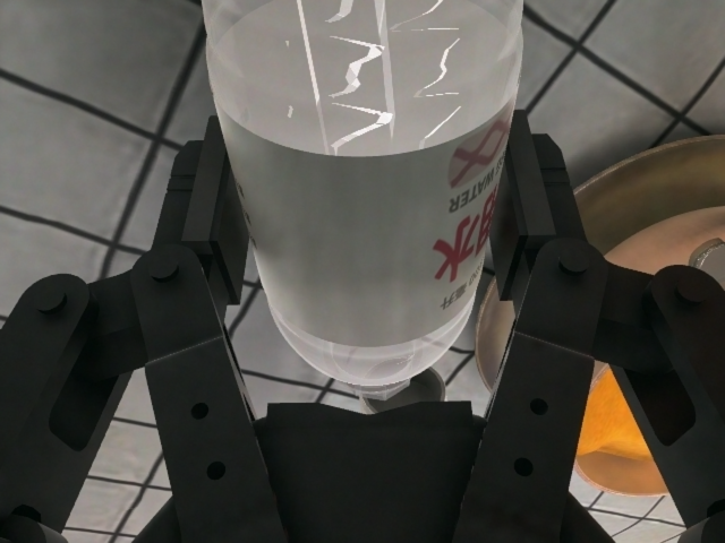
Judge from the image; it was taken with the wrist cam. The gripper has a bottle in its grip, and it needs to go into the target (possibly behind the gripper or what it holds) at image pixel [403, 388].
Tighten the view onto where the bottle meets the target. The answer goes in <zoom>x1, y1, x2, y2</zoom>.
<zoom>180, 70, 530, 420</zoom>
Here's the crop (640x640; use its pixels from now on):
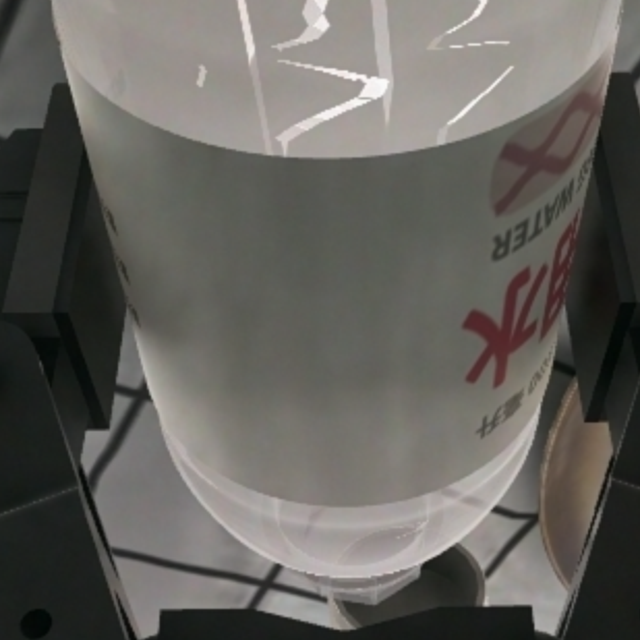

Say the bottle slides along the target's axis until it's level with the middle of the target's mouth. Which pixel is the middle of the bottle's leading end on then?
(359, 585)

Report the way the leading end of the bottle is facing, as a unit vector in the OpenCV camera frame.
[0.03, 0.63, 0.78]

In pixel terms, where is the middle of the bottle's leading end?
(359, 543)

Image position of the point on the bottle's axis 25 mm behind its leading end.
(357, 465)

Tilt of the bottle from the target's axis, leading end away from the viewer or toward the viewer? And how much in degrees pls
away, 13°

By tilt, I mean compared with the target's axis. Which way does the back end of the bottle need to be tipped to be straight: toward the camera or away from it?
The back end needs to be tipped away from the camera.

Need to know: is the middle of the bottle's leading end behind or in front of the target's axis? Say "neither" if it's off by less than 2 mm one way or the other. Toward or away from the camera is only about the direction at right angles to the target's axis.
neither

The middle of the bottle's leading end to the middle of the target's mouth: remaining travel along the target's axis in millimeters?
11.1 mm

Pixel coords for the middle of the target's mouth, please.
(408, 583)
